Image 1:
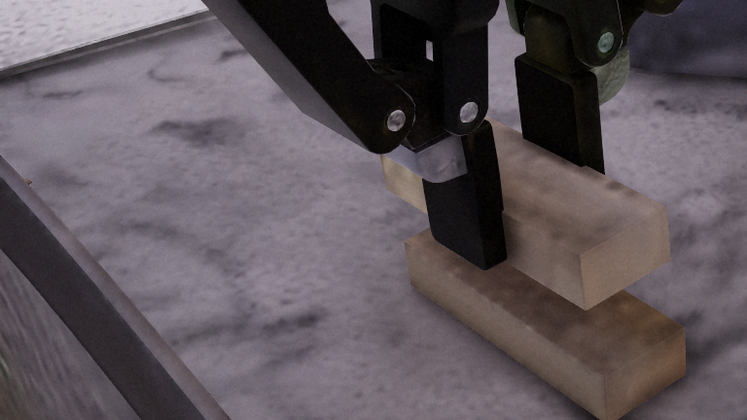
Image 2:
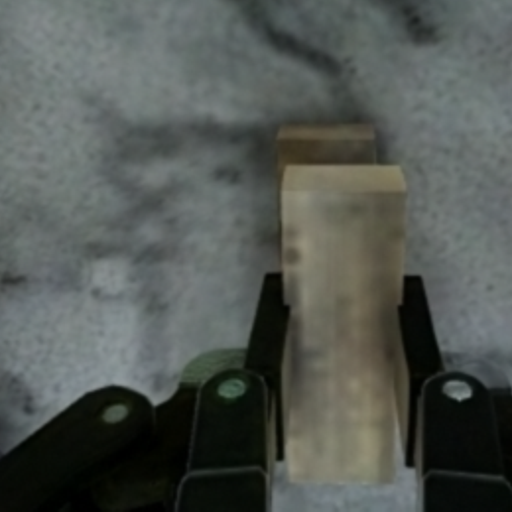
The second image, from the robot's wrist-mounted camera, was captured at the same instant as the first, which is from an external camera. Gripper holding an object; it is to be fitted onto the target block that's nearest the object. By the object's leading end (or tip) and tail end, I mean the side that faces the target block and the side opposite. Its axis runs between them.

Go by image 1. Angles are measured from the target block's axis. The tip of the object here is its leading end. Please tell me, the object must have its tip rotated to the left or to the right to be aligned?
To the left.
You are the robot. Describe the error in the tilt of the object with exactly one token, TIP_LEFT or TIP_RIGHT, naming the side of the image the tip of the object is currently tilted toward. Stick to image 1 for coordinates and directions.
TIP_RIGHT
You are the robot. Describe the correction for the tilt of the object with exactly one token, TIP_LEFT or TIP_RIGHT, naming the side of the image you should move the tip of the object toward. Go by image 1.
TIP_LEFT
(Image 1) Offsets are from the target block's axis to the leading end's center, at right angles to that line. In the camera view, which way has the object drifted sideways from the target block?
To the left
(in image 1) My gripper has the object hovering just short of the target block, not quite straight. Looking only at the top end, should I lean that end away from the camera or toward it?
Toward the camera.
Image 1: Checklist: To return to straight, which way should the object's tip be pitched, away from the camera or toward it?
The tip should be pitched 3° away from the camera.
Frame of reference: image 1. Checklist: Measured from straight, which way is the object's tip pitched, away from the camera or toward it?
The tip is pitched 3° toward the camera.
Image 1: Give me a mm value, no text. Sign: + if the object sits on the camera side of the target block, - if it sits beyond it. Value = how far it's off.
2.6
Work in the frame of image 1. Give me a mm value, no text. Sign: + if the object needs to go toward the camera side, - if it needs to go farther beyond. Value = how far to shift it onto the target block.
-2.6
